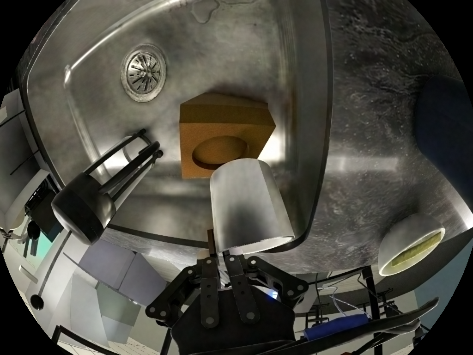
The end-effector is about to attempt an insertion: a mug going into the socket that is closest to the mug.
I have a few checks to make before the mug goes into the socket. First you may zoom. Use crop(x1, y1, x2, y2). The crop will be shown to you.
crop(120, 100, 310, 290)
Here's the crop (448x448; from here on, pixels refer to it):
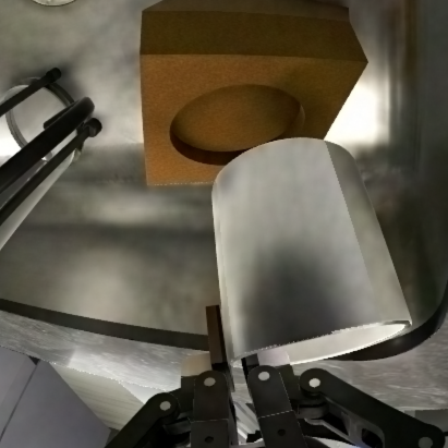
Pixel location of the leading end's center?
(284, 180)
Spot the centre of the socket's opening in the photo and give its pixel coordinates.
(237, 130)
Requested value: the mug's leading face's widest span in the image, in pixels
141 px
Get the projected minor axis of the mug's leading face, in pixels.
75 px
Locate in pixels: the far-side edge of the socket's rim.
(246, 163)
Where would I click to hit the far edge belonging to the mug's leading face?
(288, 212)
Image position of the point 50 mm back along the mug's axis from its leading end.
(304, 269)
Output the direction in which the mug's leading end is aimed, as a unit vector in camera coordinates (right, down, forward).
[-0.17, -0.83, 0.52]
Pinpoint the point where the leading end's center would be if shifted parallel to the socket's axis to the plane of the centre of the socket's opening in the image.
(271, 122)
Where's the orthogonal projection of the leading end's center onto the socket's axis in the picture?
(248, 188)
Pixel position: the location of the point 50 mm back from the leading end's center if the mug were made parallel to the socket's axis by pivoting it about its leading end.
(304, 272)
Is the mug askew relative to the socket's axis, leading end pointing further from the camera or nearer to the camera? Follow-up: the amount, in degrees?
further, 5°
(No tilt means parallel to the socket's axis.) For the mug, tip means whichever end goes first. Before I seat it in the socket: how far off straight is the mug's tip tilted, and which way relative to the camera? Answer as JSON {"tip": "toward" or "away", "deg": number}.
{"tip": "away", "deg": 5}
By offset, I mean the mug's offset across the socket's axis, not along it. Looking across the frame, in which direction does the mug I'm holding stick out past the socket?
To the right.
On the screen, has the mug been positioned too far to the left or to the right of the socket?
It has been positioned too far to the right.
